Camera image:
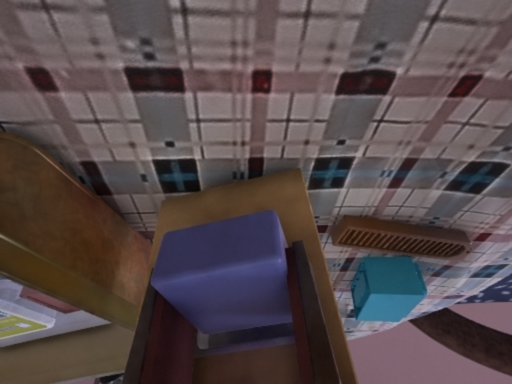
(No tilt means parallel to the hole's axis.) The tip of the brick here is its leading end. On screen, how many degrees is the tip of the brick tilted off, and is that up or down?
6.0°, down
